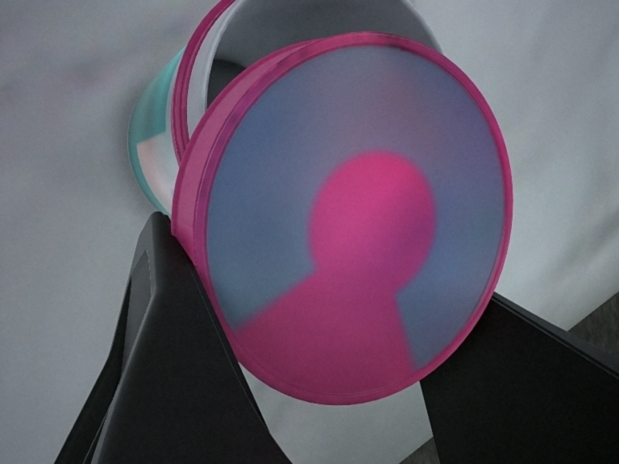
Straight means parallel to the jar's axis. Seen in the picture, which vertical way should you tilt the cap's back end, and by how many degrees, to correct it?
Up, 5.1°
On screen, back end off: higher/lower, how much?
Lower, 5.1°
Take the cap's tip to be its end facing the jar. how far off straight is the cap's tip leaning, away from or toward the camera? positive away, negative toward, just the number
+1.7°
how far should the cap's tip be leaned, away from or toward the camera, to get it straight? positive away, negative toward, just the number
-1.7°
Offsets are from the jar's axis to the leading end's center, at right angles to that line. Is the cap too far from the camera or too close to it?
Too close to the camera, by 8.2 mm.
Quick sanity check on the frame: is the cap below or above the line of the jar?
Below
